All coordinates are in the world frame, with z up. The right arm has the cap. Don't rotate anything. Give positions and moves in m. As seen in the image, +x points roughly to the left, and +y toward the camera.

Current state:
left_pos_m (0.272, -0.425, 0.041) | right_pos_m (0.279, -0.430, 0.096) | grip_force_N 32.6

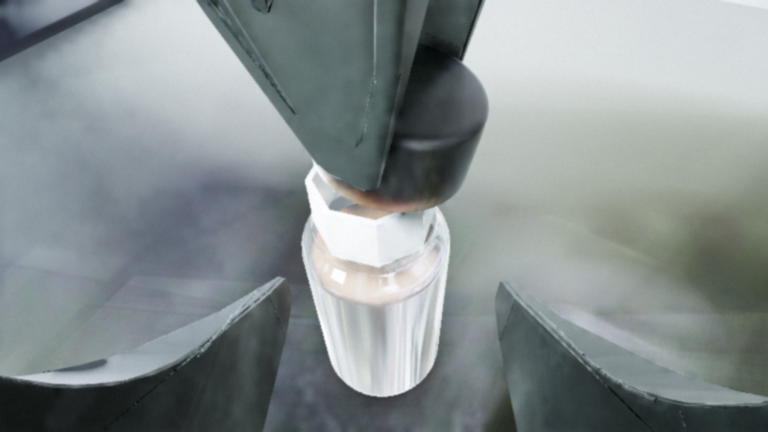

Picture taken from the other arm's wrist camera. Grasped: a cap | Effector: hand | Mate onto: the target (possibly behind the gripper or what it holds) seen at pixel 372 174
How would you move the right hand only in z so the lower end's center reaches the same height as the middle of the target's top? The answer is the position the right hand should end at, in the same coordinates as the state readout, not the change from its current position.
(0.279, -0.430, 0.091)
